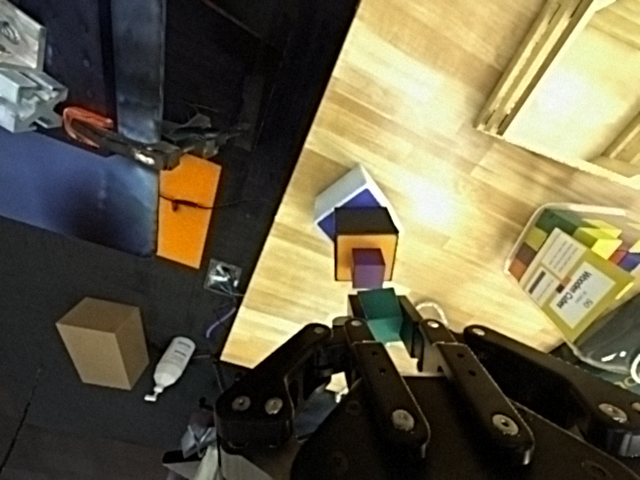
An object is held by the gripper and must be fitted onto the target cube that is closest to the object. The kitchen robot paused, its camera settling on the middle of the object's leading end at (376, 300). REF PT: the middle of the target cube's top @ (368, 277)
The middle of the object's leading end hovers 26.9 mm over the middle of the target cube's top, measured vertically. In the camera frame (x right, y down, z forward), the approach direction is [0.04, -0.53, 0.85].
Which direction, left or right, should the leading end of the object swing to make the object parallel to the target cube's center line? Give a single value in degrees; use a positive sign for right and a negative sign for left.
-1

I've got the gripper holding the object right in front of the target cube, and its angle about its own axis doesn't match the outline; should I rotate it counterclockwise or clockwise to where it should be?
Rotate it 10° clockwise.

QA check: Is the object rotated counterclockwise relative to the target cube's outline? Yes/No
Yes

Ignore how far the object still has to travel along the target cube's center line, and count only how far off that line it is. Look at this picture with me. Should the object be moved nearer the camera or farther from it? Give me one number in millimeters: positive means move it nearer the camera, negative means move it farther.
-1.8 mm

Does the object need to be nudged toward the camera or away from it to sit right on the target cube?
Away from it

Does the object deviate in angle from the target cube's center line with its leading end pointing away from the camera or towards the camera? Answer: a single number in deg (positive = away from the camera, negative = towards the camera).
-3

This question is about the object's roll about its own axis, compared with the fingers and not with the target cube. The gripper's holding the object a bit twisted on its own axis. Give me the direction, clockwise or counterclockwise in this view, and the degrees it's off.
Counterclockwise, 10°

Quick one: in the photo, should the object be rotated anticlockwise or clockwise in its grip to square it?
It should be rotated clockwise in its grip.

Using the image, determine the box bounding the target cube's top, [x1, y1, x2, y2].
[352, 265, 387, 289]

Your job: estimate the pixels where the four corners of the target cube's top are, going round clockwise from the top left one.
(354, 265), (387, 265), (382, 289), (352, 289)

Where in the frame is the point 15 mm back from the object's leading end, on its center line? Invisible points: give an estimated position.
(379, 318)

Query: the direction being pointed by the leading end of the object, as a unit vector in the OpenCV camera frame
[0.03, -0.57, 0.82]

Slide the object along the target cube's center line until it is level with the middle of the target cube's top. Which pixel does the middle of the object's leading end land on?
(370, 275)
